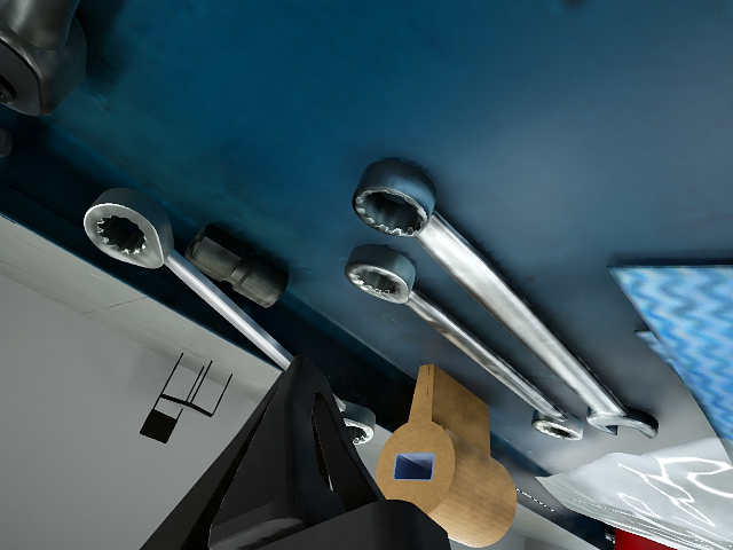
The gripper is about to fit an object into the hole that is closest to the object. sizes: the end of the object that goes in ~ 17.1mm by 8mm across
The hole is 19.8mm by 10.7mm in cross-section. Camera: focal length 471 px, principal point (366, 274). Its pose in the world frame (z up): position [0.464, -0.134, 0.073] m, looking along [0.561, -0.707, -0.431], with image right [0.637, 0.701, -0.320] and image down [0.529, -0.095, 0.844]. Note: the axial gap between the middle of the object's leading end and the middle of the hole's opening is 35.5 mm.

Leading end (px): (364, 434)
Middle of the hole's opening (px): (413, 466)
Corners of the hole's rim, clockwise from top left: (397, 454), (433, 453), (430, 479), (393, 478)
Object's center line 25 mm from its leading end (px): (328, 402)
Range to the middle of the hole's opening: 22.4 cm
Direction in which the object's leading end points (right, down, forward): [0.54, 0.65, 0.54]
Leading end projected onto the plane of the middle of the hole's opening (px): (416, 462)
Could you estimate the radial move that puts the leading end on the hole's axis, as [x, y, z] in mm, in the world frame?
[0.0, -1.0, 2.0]
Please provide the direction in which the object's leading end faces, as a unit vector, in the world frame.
[0.99, -0.06, 0.15]
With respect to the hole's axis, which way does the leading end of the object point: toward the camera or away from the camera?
Away
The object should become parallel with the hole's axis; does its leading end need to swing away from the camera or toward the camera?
Toward
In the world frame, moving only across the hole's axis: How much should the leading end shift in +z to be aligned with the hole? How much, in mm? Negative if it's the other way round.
2
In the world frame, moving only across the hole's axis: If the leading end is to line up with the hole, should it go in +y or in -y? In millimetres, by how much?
1 mm -y
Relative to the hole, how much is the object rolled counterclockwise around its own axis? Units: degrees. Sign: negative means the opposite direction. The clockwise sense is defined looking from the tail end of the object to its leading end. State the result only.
14
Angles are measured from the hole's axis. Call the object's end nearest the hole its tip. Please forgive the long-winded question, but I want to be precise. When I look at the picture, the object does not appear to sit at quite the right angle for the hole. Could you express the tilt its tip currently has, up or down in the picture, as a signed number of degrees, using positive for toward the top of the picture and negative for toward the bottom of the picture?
-9°
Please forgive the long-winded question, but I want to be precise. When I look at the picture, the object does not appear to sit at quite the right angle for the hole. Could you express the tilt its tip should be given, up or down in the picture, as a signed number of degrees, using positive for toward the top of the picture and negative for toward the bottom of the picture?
+9°
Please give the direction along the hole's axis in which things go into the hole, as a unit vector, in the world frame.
[1.00, 0.00, 0.00]
